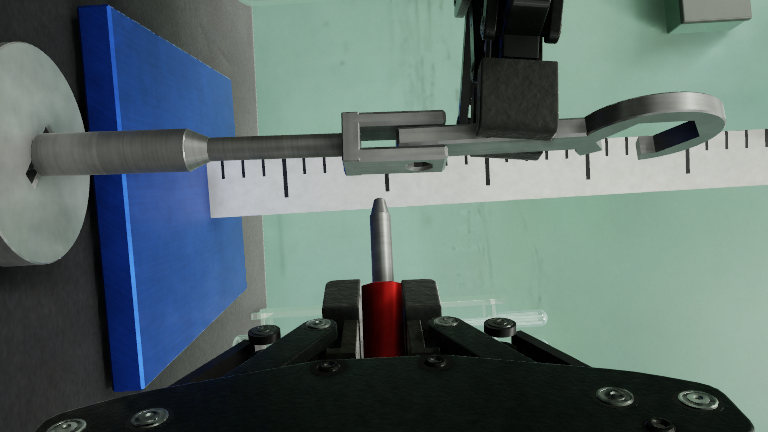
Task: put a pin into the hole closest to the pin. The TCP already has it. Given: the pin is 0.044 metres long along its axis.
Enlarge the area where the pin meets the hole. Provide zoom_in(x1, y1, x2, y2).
zoom_in(250, 100, 470, 320)
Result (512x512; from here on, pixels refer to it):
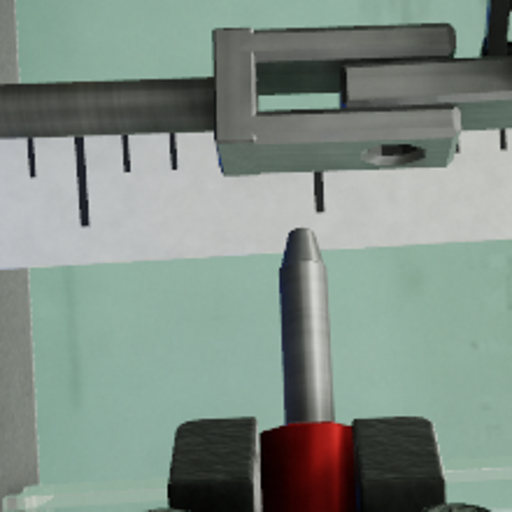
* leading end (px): [301, 231]
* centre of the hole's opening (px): [393, 154]
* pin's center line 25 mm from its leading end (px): [311, 466]
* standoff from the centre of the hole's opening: 9.6 mm
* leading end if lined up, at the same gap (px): [397, 239]
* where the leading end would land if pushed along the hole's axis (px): [298, 143]

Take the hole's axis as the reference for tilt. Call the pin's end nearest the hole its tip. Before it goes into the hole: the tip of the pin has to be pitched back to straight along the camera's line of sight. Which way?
Toward the lens

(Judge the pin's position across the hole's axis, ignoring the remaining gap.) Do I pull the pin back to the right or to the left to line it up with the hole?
right

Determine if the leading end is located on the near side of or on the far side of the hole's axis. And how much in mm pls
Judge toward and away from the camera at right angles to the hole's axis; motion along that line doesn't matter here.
near side, 4.7 mm

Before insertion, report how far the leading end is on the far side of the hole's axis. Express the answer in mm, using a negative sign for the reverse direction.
-4.7

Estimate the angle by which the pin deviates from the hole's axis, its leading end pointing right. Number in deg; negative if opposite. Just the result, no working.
-1
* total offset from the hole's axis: 11.2 mm
